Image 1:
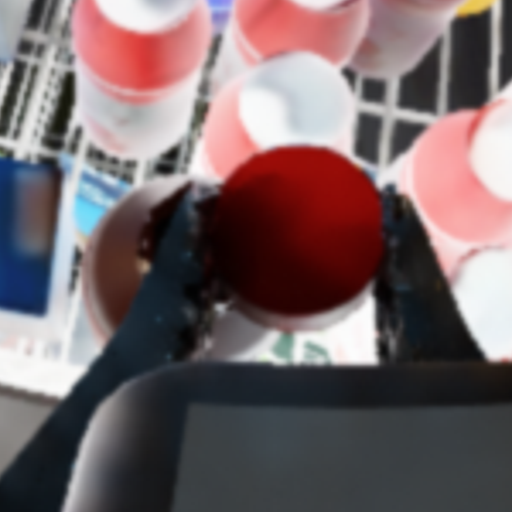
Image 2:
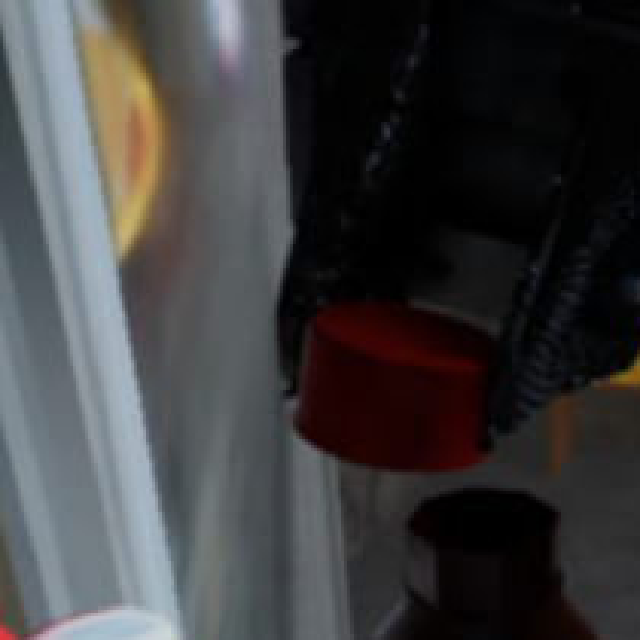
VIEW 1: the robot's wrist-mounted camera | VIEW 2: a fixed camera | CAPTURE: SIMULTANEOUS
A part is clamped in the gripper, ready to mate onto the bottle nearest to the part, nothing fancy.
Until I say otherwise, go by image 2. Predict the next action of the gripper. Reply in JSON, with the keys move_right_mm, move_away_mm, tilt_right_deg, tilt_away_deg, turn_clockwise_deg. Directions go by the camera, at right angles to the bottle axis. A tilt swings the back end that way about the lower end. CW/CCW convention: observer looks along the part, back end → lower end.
{"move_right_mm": 13.5, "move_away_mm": -6.1, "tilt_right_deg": -10, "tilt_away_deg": 2, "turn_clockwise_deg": 0}
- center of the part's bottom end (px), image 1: (297, 246)
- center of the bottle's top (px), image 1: (207, 240)
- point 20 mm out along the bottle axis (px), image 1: (220, 216)
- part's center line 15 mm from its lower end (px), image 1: (298, 228)
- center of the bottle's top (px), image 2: (484, 519)
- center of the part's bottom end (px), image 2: (394, 428)
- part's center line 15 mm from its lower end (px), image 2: (408, 337)
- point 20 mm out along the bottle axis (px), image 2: (483, 400)
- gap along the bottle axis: 14 mm
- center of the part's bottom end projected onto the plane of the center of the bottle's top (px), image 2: (399, 505)
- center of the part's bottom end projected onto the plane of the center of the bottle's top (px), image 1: (282, 260)
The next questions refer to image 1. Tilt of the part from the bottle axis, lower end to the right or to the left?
right
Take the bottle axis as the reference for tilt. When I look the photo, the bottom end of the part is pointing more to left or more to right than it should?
right
